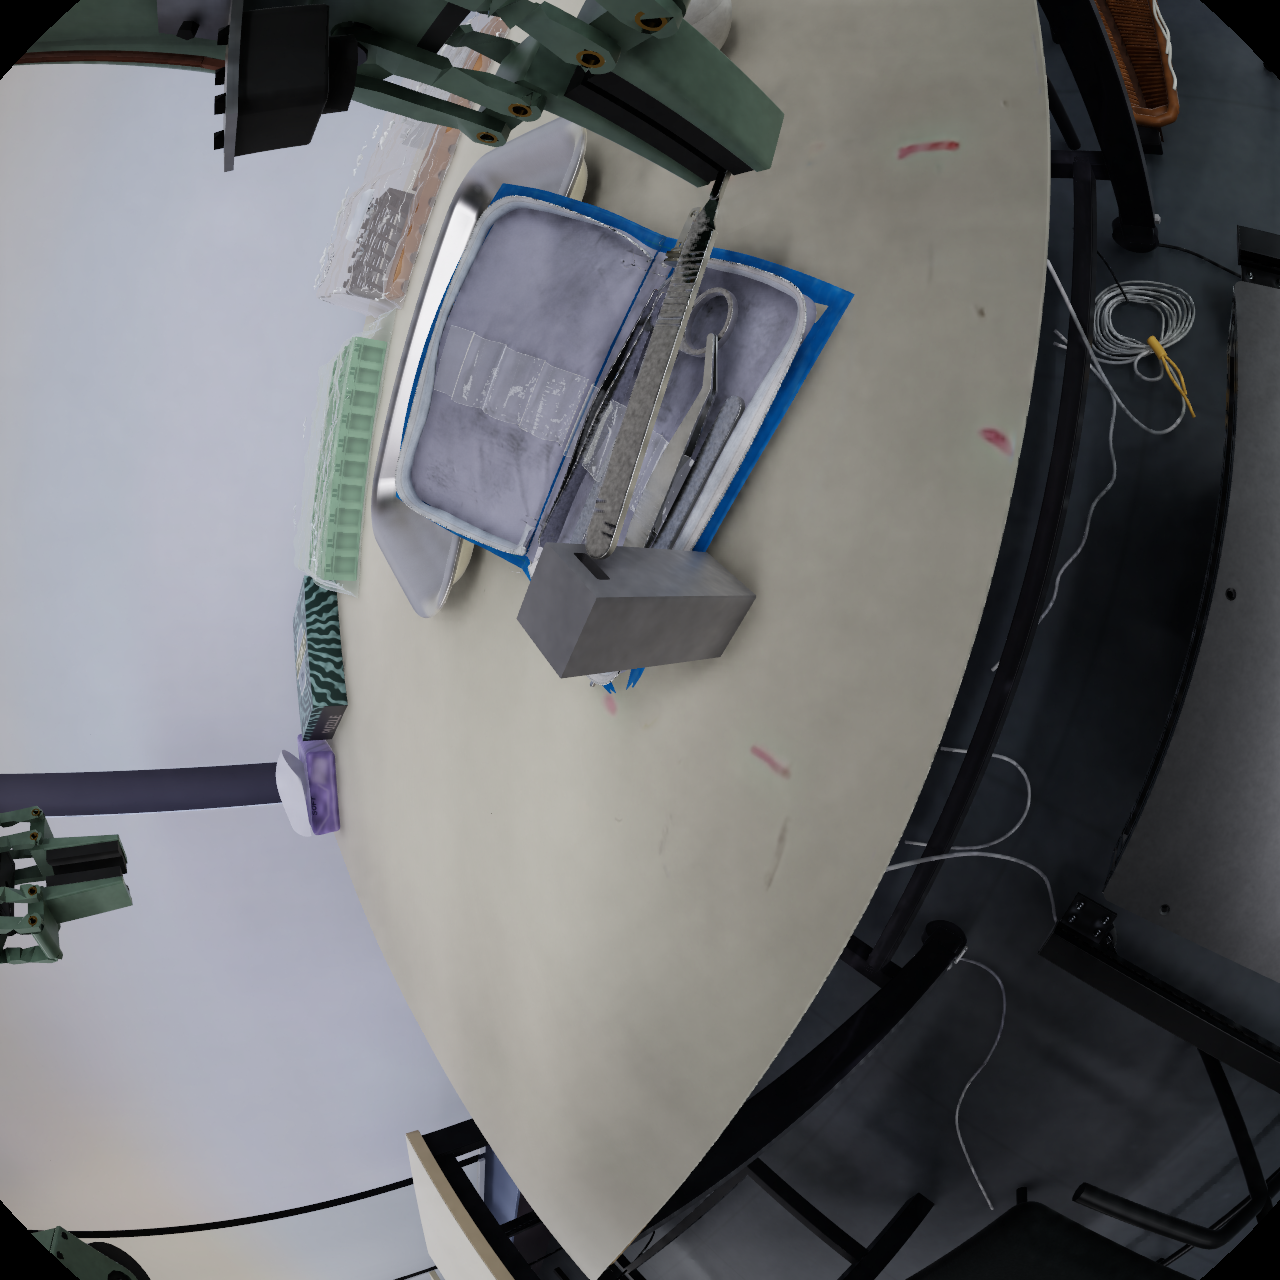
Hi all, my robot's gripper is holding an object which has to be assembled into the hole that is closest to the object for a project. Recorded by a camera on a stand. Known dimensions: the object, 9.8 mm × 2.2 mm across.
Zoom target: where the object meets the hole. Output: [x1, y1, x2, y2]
[500, 420, 720, 640]
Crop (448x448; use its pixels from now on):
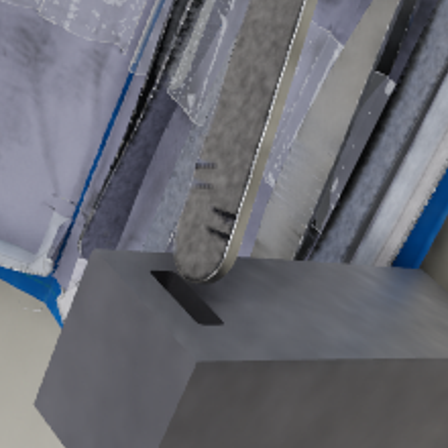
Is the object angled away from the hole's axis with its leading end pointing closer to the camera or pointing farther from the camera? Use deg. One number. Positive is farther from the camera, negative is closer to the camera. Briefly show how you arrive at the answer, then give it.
If it were straight, the object would be seen about 66° from end-on
It's seen about 85° from end-on
Its rear end leans 85 - 66 = 19° farther from the camera, so its leading end points closer to the camera
Answer: -19
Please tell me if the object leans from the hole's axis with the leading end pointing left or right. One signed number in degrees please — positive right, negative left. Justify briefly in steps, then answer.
Leading end at [194, 282]
30 mm back along its center line: [267, 46]
If it were straight, that would be at [294, 60]
The difference has a component of 31.0 px left
At about 8.62 px/mm, that's 31.0 / 8.62 = 3.6 mm
Its rear end leans asin(3.6 / 30) = 7° that way, so its leading end points right
Answer: 7
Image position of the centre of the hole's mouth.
[186, 297]
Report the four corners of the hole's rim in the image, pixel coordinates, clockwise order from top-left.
[147, 270], [175, 271], [227, 325], [198, 325]
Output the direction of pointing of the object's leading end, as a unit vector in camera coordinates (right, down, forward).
[-0.30, 0.93, 0.20]
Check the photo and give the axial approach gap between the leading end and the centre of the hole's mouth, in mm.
2.2
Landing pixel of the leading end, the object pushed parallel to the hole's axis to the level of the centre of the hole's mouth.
[187, 297]
